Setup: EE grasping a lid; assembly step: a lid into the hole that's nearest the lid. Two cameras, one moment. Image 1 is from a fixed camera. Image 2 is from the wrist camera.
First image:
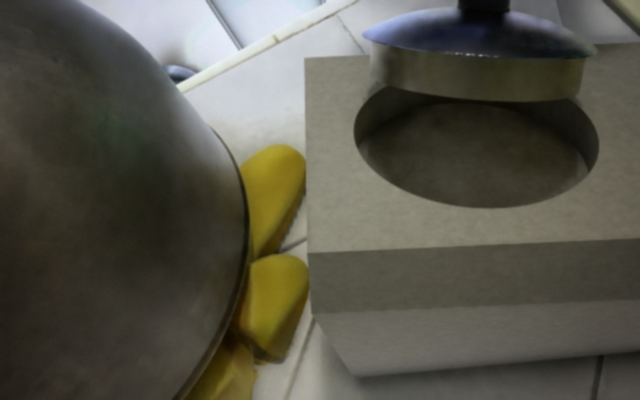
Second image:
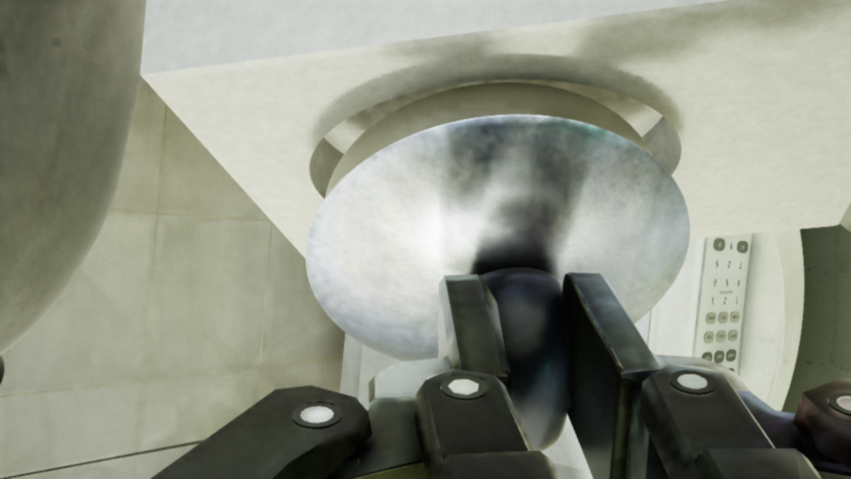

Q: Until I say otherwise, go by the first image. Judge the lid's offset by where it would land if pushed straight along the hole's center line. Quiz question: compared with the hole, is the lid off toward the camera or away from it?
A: Away from it

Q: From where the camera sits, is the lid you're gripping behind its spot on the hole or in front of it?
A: Behind

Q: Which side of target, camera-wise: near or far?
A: Far.

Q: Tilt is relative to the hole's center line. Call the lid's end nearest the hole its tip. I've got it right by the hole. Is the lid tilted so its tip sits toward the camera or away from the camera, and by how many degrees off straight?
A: Tip toward the camera, 21°

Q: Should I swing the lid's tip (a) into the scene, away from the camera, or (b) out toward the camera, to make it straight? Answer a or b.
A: a

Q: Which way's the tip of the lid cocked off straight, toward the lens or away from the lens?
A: Toward

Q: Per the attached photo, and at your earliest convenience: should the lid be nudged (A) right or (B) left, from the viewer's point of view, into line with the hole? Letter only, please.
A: A
